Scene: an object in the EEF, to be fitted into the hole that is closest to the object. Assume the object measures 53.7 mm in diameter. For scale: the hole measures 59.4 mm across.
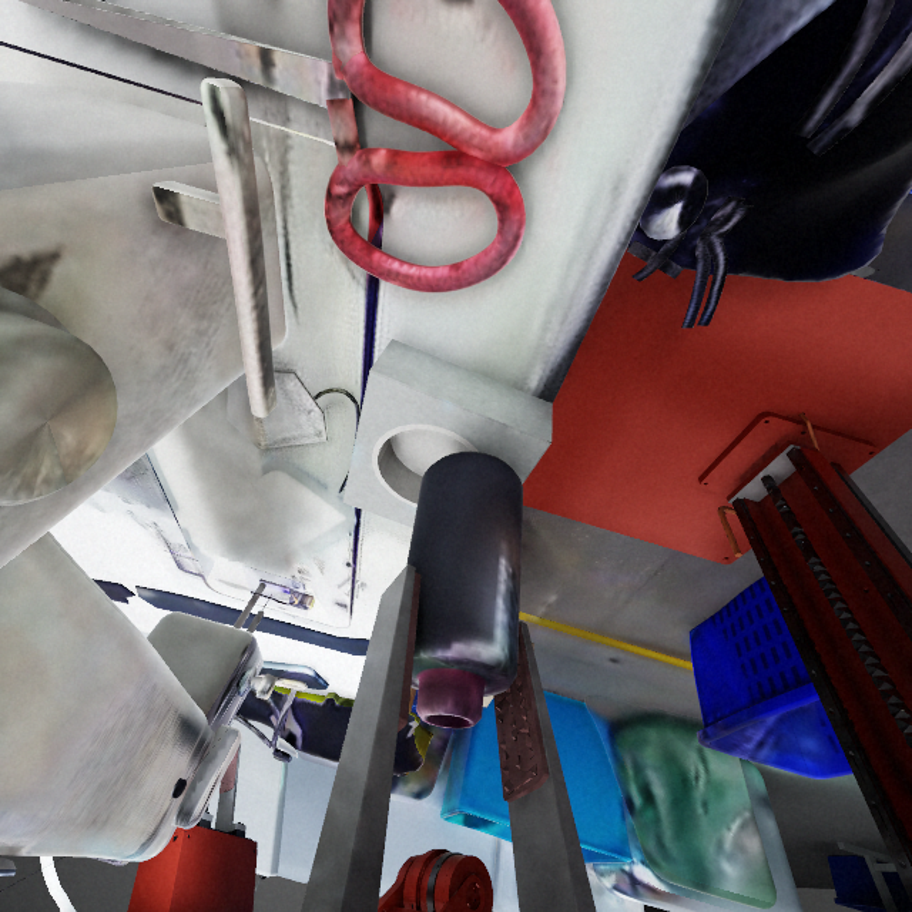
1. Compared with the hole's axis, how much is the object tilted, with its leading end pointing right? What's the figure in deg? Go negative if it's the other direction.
-5.1
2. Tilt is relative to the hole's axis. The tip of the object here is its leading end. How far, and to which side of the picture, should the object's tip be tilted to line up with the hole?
5.1° to the right
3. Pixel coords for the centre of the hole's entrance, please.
(429, 472)
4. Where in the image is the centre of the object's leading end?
(472, 486)
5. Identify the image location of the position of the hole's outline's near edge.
(438, 431)
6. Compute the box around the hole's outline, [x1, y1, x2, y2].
[377, 429, 482, 508]
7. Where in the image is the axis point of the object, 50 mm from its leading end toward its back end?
(464, 568)
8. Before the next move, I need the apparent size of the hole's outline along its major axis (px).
108 px
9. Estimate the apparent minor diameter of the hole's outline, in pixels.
75 px
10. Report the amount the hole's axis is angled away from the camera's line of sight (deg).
46.1 degrees
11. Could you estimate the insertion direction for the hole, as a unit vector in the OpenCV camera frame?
[0.19, -0.65, 0.74]
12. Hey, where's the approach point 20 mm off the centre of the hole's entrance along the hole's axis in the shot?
(420, 499)
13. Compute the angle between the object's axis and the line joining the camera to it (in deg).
46.7 degrees
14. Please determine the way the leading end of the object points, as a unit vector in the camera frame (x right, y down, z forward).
[0.10, -0.67, 0.74]
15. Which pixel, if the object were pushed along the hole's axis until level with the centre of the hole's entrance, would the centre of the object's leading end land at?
(473, 479)
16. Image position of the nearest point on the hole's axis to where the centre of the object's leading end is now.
(427, 479)
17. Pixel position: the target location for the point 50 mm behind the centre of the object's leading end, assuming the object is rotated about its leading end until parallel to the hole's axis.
(454, 566)
